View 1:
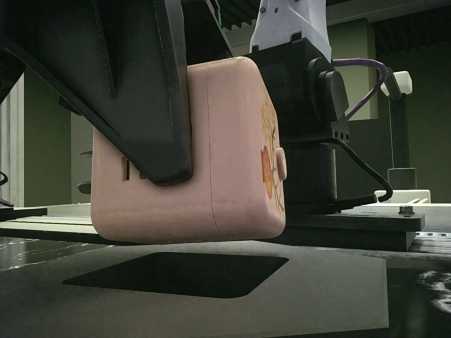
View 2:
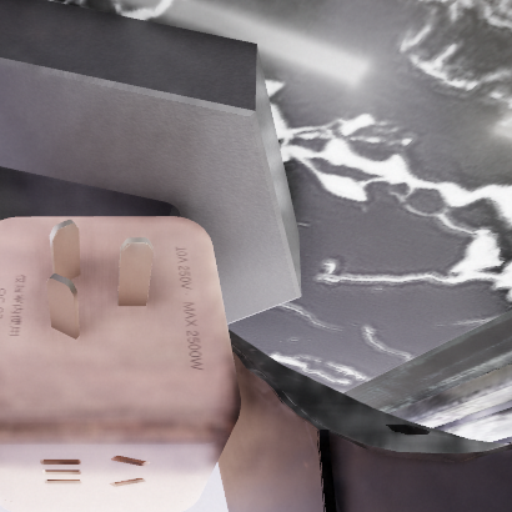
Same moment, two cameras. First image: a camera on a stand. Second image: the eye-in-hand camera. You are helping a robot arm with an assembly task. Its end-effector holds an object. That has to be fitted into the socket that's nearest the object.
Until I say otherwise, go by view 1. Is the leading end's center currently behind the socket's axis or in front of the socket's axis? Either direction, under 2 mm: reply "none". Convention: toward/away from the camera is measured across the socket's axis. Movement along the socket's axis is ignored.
Behind

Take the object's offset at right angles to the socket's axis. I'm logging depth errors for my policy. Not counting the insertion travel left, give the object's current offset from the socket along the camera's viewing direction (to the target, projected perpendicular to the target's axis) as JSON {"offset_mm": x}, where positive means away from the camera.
{"offset_mm": 10}

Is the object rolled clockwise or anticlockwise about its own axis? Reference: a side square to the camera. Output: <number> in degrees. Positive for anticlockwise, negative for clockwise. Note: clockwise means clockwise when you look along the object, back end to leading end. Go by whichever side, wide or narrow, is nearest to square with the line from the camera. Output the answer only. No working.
-19

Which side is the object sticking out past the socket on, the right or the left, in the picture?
right

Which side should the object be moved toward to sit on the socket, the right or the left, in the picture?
left

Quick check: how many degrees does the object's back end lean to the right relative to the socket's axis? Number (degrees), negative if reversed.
0

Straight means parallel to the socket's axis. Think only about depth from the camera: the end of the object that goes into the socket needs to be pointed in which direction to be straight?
Away from the camera

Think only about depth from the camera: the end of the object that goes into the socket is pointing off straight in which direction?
Toward the camera

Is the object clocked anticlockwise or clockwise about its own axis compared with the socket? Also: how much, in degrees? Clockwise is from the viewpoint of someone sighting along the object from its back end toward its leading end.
Anticlockwise, 7°

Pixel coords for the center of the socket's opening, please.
[187, 268]

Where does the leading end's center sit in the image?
[199, 239]

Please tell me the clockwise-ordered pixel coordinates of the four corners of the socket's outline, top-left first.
[53, 283], [158, 251], [292, 257], [240, 300]

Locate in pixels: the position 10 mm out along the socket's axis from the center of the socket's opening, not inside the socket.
[187, 239]

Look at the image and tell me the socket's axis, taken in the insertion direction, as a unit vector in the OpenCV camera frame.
[0.02, 1.00, -0.04]

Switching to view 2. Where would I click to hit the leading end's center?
[95, 277]

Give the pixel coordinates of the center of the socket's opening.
[66, 247]

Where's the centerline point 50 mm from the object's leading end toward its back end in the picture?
[96, 449]

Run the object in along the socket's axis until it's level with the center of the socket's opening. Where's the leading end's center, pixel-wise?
[101, 253]

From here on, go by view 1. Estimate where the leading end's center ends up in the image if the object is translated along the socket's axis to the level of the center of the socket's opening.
[199, 262]
